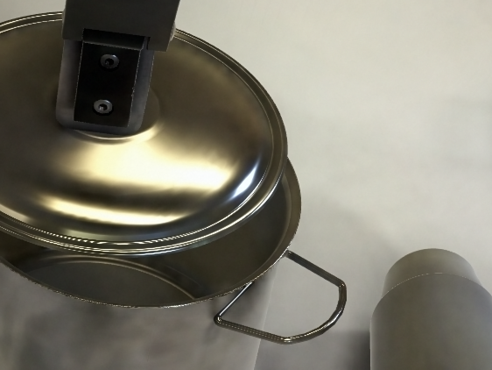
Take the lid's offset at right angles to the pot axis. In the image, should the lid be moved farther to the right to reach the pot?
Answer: Yes
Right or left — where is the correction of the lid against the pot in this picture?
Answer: Right
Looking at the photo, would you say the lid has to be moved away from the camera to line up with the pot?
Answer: Yes
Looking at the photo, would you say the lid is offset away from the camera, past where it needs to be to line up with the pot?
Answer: No
